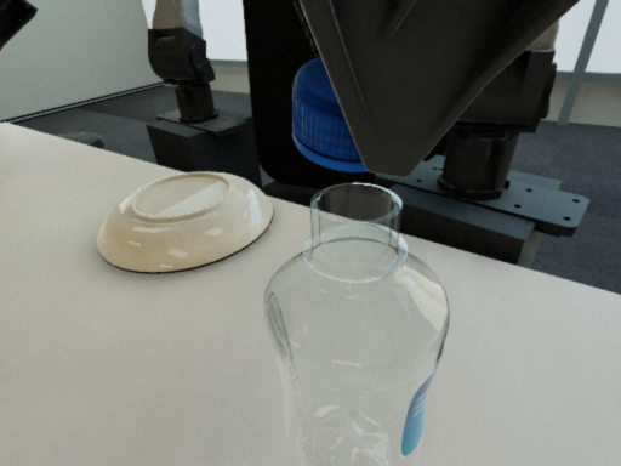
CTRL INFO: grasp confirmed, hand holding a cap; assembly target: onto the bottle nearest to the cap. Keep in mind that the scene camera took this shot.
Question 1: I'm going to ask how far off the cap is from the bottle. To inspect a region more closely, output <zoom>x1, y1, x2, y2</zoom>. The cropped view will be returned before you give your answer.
<zoom>250, 50, 460, 260</zoom>
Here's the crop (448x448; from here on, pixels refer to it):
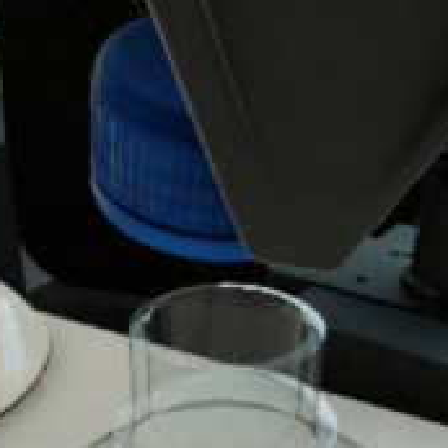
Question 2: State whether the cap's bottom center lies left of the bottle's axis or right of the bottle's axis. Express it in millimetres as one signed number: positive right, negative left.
-2
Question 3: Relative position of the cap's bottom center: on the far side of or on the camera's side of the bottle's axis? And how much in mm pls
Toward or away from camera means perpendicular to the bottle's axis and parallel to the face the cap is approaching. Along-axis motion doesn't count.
far side, 5 mm
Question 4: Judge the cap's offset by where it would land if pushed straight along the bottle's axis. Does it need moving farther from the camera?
No.
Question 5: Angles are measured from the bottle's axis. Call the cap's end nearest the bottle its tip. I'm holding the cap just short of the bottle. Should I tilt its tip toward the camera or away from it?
Toward the camera.
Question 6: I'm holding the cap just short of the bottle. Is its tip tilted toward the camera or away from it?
Away from the camera.
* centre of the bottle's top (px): [225, 323]
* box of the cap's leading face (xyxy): [91, 117, 337, 262]
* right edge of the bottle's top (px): [325, 323]
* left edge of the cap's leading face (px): [92, 174]
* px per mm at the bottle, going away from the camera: 3.5
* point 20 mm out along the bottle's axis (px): [227, 179]
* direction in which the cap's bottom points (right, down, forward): [-0.02, 0.65, 0.76]
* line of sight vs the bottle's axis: 62°
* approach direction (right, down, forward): [0.05, 0.84, 0.55]
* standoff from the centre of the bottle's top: 18 mm
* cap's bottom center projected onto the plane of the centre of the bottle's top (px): [213, 305]
